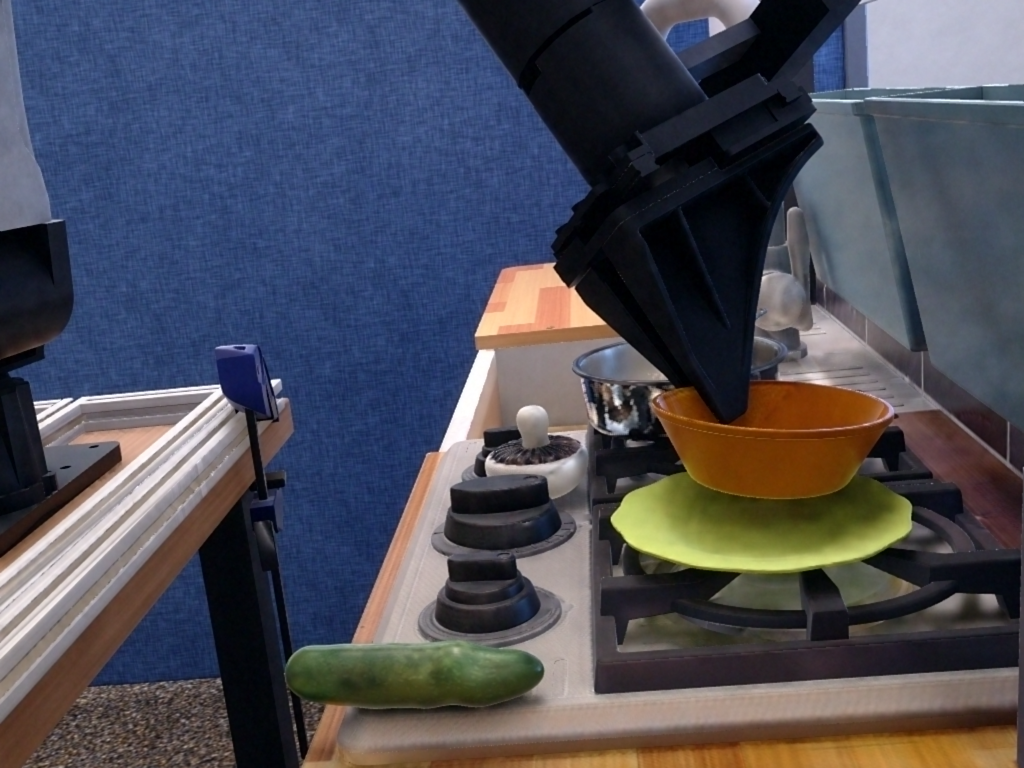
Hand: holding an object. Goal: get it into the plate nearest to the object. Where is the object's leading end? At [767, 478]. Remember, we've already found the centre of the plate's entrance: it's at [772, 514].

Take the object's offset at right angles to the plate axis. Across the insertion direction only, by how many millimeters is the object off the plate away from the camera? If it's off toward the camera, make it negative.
+18.2 mm
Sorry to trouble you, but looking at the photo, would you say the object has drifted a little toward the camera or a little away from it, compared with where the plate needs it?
away
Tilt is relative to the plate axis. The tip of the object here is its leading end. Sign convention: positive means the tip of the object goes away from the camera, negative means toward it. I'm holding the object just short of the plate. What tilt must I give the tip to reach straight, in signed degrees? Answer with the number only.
4
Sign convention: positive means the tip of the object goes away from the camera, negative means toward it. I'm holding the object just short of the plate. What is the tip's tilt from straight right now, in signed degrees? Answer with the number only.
-4
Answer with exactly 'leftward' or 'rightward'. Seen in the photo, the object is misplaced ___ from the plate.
leftward
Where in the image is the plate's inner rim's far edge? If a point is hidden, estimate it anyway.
[769, 475]
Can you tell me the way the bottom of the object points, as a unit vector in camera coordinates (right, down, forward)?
[0.00, 0.98, 0.19]
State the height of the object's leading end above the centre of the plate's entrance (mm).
6.3 mm
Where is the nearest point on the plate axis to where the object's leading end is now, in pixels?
[771, 496]
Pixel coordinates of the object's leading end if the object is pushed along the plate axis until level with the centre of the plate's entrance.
[768, 495]
